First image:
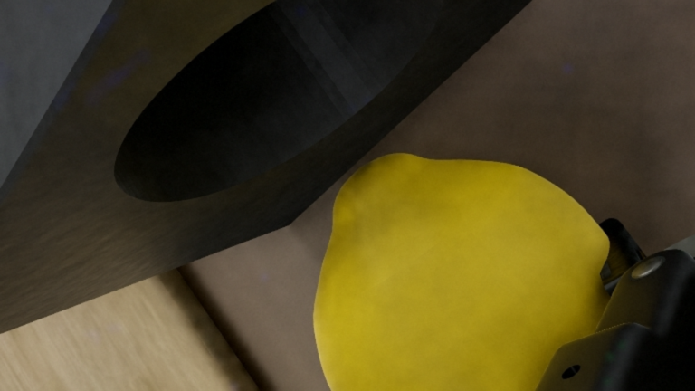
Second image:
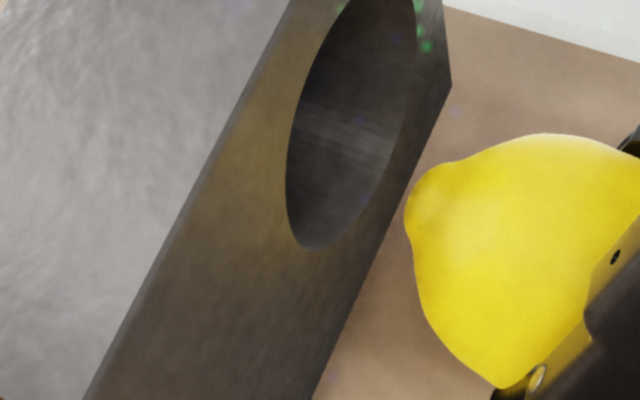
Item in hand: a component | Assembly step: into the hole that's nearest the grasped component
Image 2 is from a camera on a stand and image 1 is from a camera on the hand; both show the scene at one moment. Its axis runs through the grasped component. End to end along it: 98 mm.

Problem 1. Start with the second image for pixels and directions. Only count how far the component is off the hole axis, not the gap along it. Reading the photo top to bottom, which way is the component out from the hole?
Toward the bottom

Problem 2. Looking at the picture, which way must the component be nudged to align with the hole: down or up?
Up

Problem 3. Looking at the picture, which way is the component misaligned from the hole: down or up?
Down

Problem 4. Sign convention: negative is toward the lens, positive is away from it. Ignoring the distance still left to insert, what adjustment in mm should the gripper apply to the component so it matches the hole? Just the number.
-13.5

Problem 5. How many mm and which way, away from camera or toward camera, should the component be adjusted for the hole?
13.5 mm toward the camera.

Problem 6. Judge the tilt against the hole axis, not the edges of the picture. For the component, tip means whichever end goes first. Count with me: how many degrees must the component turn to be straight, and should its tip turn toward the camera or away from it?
8.9 degrees, away from the camera.

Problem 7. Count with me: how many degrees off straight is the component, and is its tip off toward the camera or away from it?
8.9 degrees, toward the camera.

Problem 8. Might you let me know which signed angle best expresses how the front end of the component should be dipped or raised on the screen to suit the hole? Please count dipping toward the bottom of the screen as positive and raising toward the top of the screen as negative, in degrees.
+10.4°

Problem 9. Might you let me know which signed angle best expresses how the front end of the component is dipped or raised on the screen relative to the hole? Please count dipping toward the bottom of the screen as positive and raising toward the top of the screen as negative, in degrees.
-10.4°

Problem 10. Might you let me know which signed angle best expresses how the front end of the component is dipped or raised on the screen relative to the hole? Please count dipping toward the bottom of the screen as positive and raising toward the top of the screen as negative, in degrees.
-10.4°
